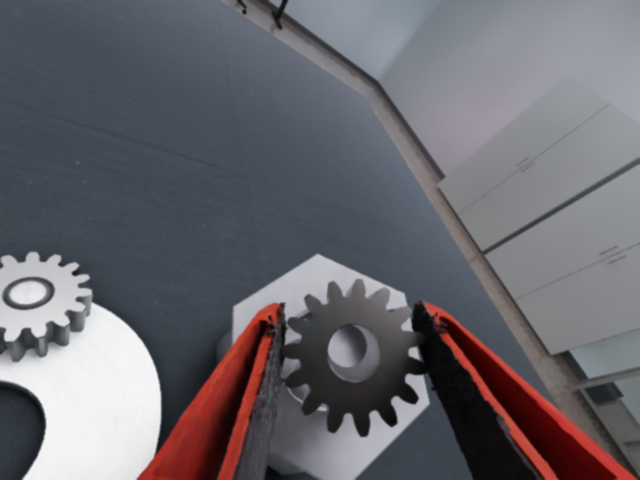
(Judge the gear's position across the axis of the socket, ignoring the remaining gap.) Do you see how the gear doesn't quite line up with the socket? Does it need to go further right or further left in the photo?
It needs to go further left.

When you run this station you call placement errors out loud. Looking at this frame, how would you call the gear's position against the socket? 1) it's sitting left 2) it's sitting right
2

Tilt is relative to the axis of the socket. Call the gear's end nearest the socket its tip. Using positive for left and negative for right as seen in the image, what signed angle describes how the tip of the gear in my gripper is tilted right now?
-6°

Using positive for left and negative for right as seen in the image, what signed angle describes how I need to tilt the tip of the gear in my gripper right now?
6°

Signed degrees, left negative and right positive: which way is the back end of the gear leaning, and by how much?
-6°

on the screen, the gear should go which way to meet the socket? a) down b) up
a

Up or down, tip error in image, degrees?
Up 9°
